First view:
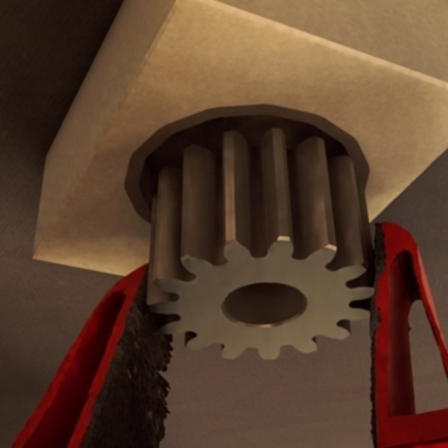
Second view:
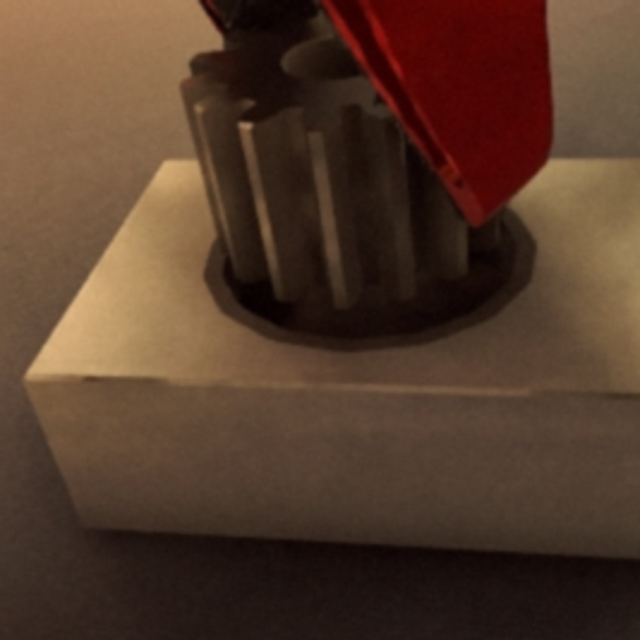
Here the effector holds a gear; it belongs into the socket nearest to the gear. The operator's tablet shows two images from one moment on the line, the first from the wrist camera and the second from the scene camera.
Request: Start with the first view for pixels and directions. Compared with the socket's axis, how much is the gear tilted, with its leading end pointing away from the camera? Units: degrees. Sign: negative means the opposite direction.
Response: 2.9
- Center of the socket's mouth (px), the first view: x=248, y=185
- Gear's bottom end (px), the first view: x=259, y=197
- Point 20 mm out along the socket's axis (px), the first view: x=252, y=269
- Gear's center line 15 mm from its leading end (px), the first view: x=262, y=259
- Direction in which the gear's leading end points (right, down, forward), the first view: [-0.08, -0.75, 0.65]
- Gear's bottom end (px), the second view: x=362, y=225
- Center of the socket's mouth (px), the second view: x=369, y=251
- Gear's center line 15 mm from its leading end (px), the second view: x=350, y=130
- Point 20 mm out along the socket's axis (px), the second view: x=360, y=122
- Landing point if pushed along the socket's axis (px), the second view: x=363, y=245
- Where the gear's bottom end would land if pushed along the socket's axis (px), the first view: x=258, y=184
